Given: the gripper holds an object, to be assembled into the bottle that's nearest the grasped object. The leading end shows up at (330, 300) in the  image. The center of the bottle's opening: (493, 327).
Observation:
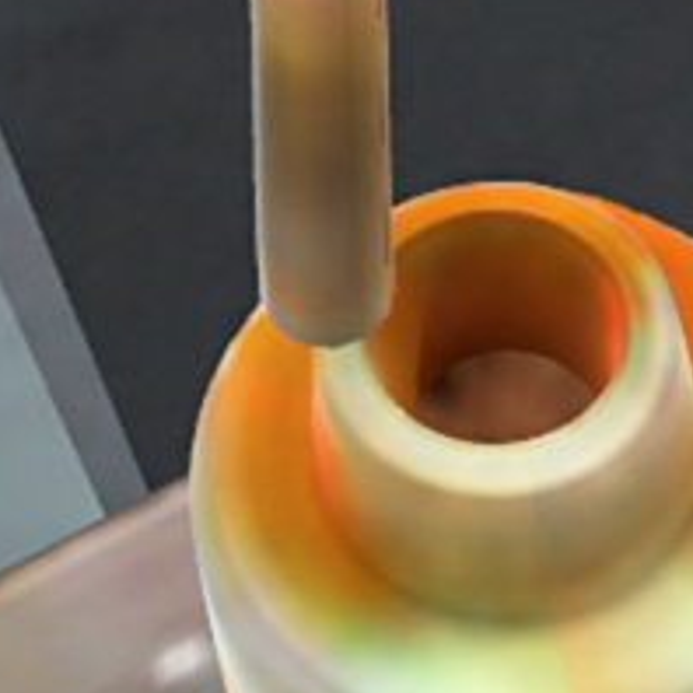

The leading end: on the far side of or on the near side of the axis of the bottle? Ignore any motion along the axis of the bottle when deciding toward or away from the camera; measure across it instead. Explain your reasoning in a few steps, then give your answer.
Leading end at (330, 300), bottle at (493, 327)
Gap along the axis ≈ 13.3 mm
Pushed straight in, it lands at (357, 412)
Its miss has a component of 59.6 px to the near side
Scale that way ≈ 16.05 px/mm
Offset = 59.6 / 16.05 = 3.7 mm
Answer: near side

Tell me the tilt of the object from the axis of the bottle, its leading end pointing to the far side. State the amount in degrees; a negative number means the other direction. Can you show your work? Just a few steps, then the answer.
If it were straight, the object would be seen about 29° from end-on
It's seen about 33° from end-on
Its upper end leans 33 - 29 = 4° to the far side, so its leading end points to the near side
Answer: -4
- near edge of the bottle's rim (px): (517, 444)
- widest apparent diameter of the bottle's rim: 257 px
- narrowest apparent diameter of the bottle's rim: 226 px
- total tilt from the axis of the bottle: 5°
